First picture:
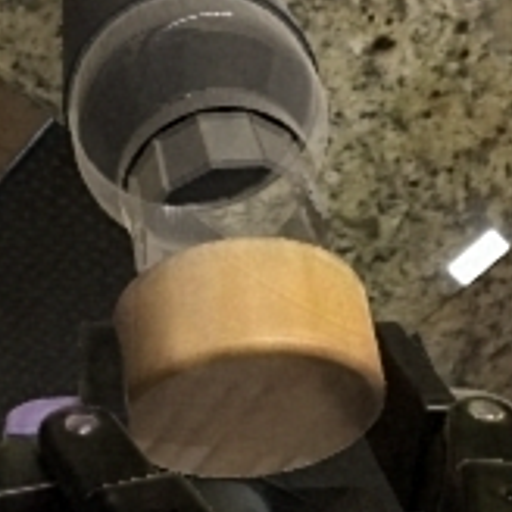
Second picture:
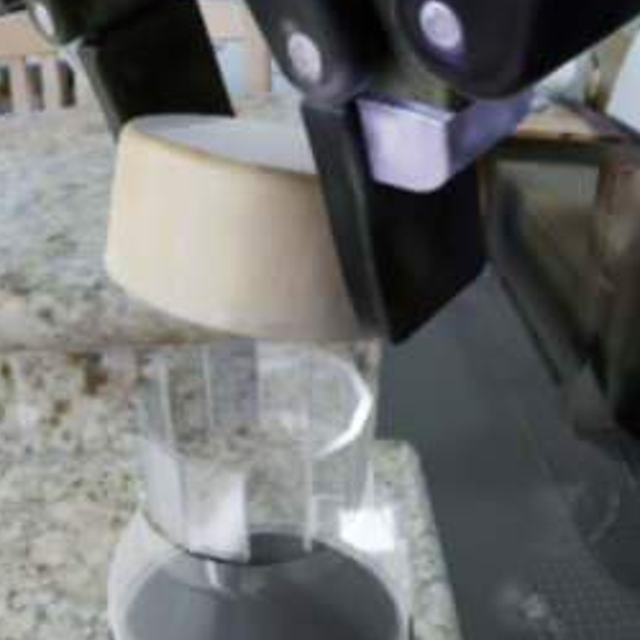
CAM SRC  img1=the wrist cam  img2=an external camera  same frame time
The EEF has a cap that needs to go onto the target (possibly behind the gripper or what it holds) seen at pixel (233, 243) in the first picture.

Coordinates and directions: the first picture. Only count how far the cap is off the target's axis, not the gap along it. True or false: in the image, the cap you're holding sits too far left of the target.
True

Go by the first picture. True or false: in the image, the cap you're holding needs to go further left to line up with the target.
False

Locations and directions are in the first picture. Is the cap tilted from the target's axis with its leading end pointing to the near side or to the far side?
near side

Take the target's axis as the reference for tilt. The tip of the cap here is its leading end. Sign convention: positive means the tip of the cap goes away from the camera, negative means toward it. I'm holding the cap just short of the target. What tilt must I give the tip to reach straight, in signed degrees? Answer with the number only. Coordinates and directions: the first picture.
13

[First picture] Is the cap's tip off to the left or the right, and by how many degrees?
The right, 6°

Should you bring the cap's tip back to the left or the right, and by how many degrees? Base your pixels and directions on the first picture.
The left, 6°

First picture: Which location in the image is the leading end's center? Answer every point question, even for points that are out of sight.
x=239, y=317

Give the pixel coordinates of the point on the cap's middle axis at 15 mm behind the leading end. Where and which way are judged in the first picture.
x=247, y=384

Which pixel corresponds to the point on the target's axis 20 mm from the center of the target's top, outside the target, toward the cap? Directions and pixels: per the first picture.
x=250, y=302

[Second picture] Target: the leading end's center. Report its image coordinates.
x=258, y=282

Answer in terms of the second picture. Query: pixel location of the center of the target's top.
x=250, y=397

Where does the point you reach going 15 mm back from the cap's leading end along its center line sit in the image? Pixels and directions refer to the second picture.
x=275, y=192

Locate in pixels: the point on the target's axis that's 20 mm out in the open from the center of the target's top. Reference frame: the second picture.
x=246, y=298

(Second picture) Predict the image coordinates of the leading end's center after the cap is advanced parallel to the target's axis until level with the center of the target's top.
x=262, y=402

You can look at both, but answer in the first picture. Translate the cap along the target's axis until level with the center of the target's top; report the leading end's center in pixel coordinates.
x=221, y=245
